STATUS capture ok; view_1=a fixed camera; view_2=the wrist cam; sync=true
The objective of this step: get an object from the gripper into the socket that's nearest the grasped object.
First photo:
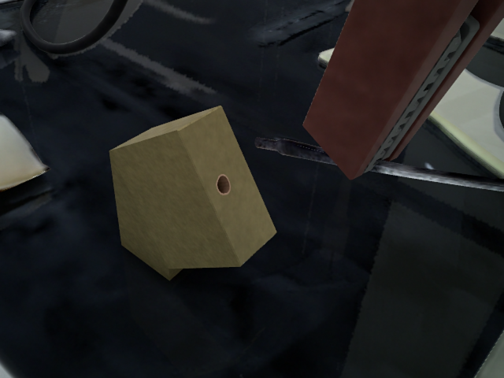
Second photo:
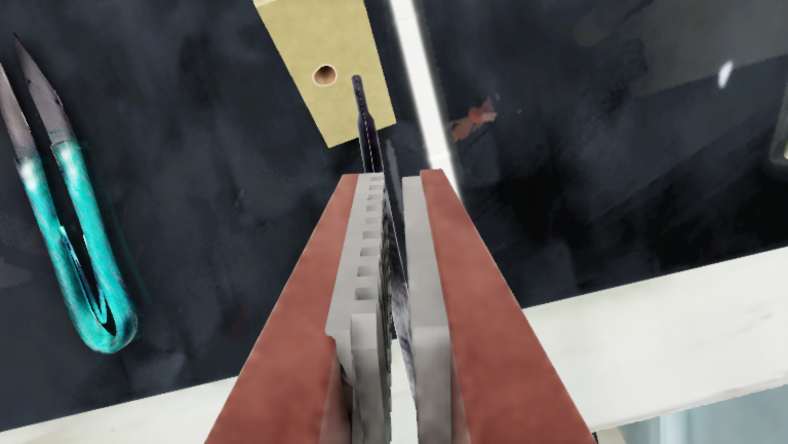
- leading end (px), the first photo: [256, 142]
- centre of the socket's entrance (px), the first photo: [223, 184]
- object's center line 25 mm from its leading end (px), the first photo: [326, 153]
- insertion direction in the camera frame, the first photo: [-0.72, 0.12, 0.68]
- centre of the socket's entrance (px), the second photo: [325, 75]
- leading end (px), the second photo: [355, 77]
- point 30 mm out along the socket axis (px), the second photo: [358, 176]
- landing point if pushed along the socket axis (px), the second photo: [339, 34]
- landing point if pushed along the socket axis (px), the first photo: [224, 150]
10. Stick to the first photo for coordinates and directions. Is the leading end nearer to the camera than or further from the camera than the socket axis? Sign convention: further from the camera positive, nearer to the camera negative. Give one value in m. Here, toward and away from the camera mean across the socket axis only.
0.003
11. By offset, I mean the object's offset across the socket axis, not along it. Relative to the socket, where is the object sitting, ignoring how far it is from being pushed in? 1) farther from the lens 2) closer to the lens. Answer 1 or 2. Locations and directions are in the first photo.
1
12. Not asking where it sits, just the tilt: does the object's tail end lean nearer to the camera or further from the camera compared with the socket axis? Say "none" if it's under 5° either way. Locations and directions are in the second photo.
further
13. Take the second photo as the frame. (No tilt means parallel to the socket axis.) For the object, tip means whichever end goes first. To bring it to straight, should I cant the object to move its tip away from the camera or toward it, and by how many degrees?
Tip away from the camera, 16°
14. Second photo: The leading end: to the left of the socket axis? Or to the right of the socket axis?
right
